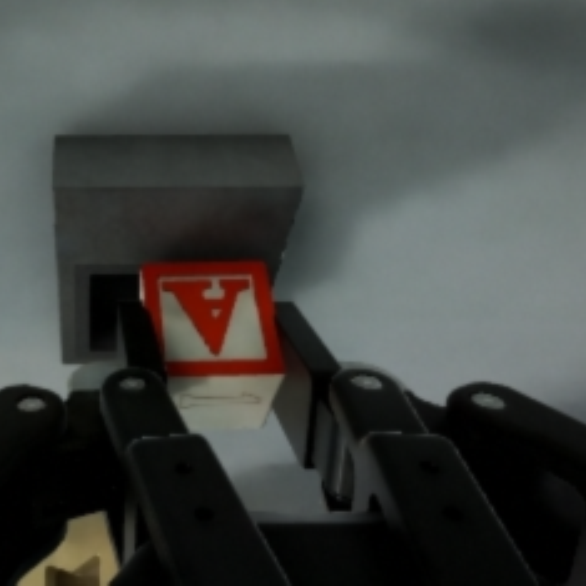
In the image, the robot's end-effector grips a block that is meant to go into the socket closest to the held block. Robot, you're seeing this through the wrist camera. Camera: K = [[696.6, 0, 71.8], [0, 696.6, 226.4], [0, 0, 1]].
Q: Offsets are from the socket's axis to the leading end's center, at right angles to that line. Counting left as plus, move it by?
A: 11.7 mm
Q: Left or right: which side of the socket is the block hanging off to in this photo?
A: right
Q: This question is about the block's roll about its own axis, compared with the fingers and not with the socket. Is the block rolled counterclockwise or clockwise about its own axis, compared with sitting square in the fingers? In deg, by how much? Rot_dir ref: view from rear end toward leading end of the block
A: 2° counterclockwise
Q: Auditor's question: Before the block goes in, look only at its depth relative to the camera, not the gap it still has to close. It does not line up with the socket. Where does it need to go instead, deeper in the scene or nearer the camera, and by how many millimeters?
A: Deeper in the scene, 9.6 mm
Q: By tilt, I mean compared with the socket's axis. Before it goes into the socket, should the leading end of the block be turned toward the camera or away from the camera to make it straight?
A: away
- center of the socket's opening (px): x=154, y=315
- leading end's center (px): x=197, y=294
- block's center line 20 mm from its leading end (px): x=206, y=365
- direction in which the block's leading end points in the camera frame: [0.00, -0.79, 0.62]
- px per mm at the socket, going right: 3.7
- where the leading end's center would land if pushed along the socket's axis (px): x=196, y=289
